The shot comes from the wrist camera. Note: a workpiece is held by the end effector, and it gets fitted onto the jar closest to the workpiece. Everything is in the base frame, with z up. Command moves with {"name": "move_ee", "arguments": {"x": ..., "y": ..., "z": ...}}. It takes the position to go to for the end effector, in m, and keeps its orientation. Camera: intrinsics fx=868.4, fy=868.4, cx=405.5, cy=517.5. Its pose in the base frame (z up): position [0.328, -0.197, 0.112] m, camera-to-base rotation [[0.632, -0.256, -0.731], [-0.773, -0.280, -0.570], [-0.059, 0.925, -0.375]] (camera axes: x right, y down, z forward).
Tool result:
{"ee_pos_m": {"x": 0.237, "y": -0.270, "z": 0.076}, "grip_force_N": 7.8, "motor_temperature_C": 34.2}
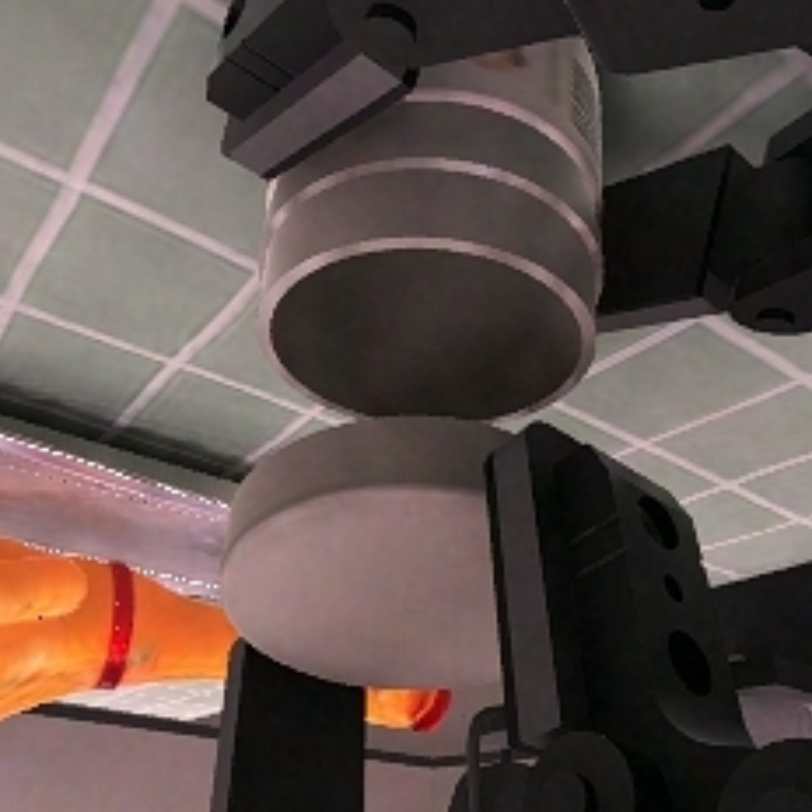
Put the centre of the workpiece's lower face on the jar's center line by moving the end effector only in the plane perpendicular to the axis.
{"name": "move_ee", "arguments": {"x": 0.250, "y": -0.260, "z": 0.076}}

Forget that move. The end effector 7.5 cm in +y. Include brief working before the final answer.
Now at {"x": 0.237, "y": -0.270, "z": 0.076}
Move by {"x": 0.000, "y": 0.075, "z": 0.000}
x: 0.237 + 0.000 = 0.237
y: -0.270 + 0.075 = -0.195
z: 0.076 + 0.000 = 0.076
So: {"name": "move_ee", "arguments": {"x": 0.237, "y": -0.195, "z": 0.076}}

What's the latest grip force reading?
7.8 N
